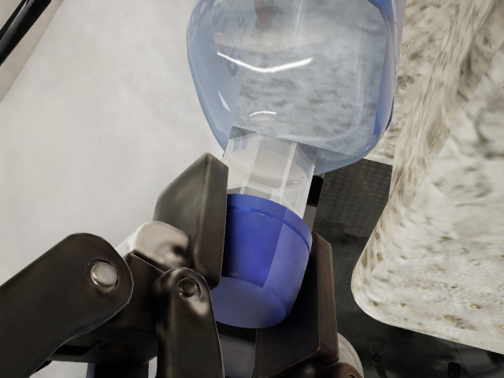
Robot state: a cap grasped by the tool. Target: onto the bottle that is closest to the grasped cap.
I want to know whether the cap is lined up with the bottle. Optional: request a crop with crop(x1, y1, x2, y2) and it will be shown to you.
crop(140, 140, 370, 370)
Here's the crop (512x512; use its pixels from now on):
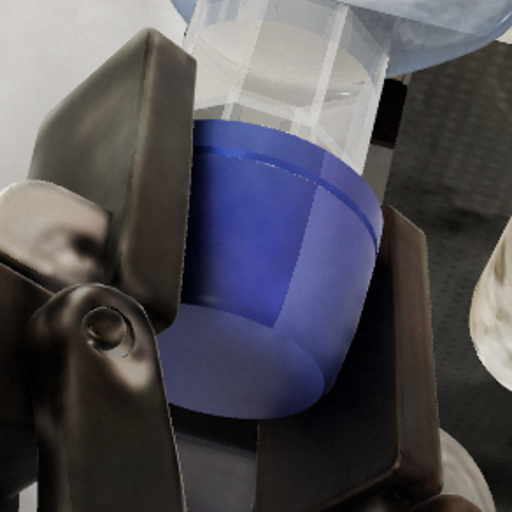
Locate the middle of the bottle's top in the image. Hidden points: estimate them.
(253, 163)
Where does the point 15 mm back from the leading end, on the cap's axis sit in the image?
(220, 310)
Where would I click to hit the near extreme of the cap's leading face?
(271, 119)
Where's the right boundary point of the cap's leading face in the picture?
(380, 232)
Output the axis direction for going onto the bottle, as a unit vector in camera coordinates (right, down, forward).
[0.24, -0.79, 0.56]
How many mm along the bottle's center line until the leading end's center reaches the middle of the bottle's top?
5 mm
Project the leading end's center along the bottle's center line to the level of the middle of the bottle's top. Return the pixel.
(258, 164)
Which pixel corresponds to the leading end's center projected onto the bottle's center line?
(243, 196)
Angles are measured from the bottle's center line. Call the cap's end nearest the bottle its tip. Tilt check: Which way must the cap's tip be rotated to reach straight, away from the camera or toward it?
The tip must be rotated 3° toward the camera.
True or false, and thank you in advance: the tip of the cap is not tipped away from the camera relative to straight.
False
